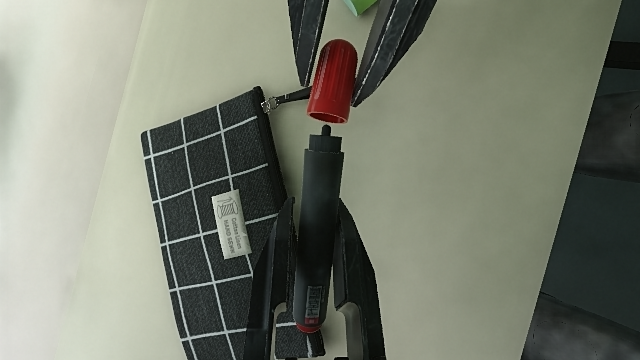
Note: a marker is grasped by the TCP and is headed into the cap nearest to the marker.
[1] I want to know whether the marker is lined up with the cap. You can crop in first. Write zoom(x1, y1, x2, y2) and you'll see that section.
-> zoom(240, 50, 400, 210)
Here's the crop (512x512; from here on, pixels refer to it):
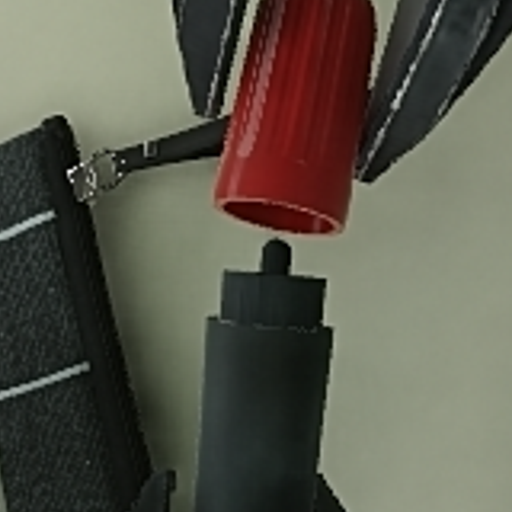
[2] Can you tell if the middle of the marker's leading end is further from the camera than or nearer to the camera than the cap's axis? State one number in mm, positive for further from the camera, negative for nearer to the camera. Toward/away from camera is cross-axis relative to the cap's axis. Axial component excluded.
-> +0.1
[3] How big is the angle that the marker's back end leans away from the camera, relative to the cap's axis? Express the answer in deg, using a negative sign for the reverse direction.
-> +10
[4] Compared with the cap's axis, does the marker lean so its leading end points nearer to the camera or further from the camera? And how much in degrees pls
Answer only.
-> nearer, 10°
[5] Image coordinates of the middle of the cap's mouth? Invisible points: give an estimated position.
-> (278, 217)
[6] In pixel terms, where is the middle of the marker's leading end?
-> (278, 237)
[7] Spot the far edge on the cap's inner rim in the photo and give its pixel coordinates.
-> (276, 229)
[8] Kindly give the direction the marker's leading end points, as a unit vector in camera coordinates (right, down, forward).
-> [0.09, -0.98, -0.19]
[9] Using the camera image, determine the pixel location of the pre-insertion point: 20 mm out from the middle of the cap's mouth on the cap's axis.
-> (251, 353)
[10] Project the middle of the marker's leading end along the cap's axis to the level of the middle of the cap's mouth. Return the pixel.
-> (281, 218)
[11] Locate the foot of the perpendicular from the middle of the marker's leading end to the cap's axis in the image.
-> (274, 237)
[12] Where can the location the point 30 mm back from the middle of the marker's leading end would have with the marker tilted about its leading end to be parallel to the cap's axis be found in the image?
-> (237, 441)
